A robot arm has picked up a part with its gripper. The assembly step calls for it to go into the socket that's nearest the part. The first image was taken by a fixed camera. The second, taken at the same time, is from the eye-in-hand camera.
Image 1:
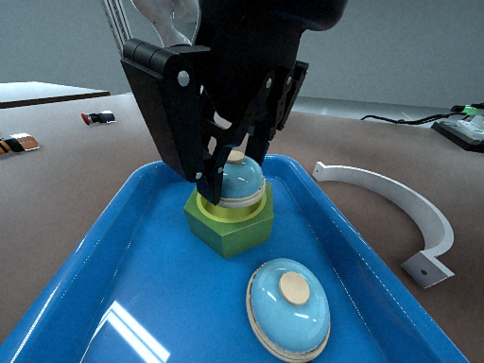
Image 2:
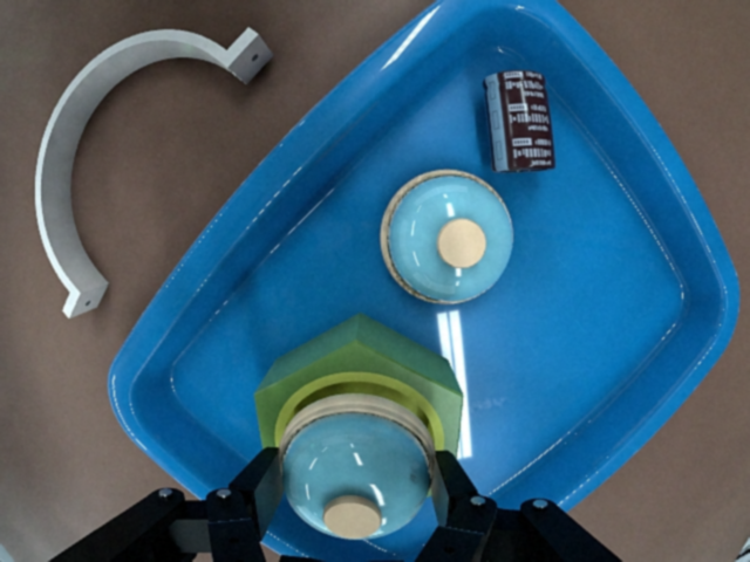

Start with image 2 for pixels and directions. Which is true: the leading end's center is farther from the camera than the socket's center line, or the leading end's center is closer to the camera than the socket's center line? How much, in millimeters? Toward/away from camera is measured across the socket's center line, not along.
4.5 mm closer
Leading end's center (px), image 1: [234, 186]
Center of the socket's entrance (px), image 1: [231, 194]
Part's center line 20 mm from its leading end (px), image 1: [234, 171]
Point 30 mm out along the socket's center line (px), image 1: [230, 173]
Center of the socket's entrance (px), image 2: [358, 447]
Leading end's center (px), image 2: [357, 458]
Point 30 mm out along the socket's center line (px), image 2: [355, 489]
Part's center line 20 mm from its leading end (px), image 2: [354, 488]
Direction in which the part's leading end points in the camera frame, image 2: [0.01, -0.19, 0.98]
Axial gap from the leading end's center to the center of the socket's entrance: 14.1 mm
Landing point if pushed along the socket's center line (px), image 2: [358, 440]
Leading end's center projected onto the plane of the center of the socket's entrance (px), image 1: [234, 196]
